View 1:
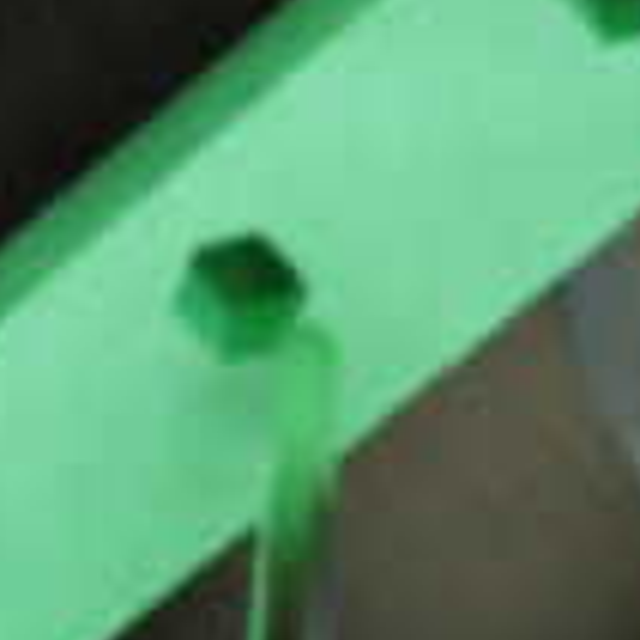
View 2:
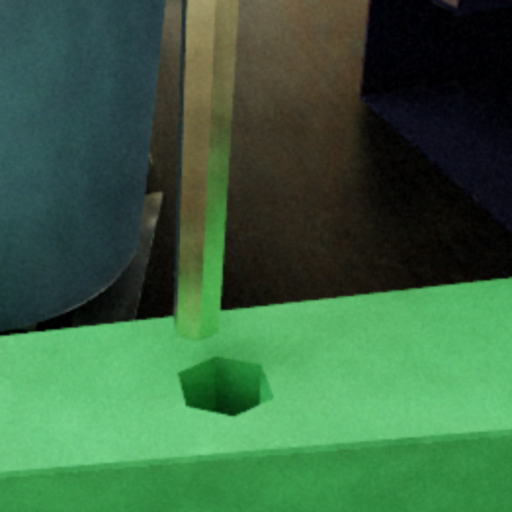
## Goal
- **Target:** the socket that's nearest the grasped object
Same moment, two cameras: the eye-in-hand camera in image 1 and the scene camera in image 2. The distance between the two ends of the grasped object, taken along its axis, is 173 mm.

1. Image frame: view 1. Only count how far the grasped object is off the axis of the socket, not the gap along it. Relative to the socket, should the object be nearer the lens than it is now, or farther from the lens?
Nearer
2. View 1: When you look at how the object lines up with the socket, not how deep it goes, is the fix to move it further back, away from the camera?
No
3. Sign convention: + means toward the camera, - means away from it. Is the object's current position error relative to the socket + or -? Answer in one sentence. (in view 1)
The error is -.
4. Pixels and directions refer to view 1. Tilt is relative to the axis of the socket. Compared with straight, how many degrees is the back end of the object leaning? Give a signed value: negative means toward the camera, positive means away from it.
+5°
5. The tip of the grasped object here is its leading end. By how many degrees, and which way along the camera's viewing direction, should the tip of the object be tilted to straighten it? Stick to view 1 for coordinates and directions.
5° away from the camera
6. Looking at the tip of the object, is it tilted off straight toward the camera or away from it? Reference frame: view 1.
Toward
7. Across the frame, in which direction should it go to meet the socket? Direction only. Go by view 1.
left
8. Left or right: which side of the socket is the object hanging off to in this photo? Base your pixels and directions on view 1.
right
